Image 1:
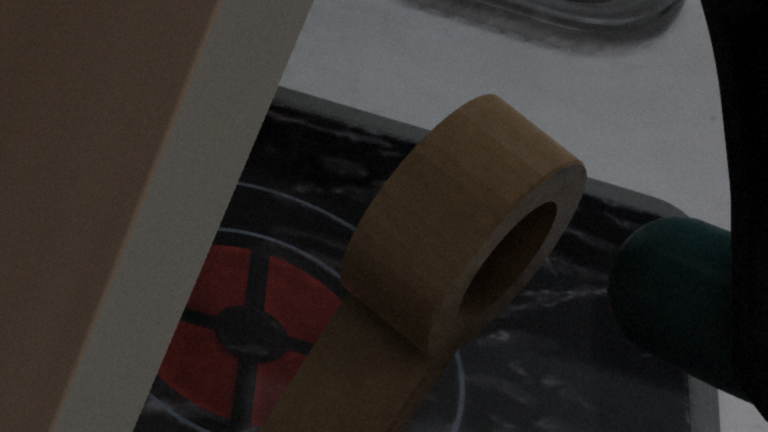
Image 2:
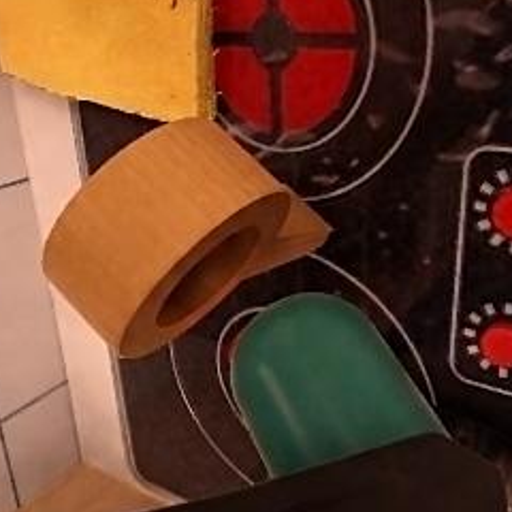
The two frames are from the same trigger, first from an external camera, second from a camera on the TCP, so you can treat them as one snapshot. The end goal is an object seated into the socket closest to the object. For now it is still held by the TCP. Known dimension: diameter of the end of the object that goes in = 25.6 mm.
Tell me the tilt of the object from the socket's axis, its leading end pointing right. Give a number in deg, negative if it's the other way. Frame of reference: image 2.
12.6
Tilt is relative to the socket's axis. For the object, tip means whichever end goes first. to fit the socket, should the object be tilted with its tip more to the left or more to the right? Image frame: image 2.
left
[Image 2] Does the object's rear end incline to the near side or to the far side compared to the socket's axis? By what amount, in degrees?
Near side, 13.3°
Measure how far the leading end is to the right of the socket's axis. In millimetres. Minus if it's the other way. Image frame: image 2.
3.5
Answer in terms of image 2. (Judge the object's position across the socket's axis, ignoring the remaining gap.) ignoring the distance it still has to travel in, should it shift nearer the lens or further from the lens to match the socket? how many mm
further from the lens, 12.6 mm
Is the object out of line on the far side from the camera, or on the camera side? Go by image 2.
On the camera side, 12.6 mm.
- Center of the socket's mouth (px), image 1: (508, 261)
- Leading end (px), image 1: (620, 263)
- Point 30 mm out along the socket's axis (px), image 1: (637, 365)
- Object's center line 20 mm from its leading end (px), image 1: (717, 304)
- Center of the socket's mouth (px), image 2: (210, 276)
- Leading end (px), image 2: (273, 311)
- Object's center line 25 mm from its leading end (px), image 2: (353, 441)
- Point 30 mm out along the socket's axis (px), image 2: (322, 390)
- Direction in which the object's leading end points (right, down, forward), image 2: [-0.51, -0.75, 0.42]
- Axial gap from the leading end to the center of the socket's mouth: 15.1 mm
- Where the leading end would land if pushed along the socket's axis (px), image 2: (211, 250)
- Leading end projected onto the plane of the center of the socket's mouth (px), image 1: (555, 212)
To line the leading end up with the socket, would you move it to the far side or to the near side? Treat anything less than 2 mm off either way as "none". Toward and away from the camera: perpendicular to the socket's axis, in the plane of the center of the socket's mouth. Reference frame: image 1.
Near side
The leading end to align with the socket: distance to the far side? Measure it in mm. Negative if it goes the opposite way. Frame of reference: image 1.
-4.6
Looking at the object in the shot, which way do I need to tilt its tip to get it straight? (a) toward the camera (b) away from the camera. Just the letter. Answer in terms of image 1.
a
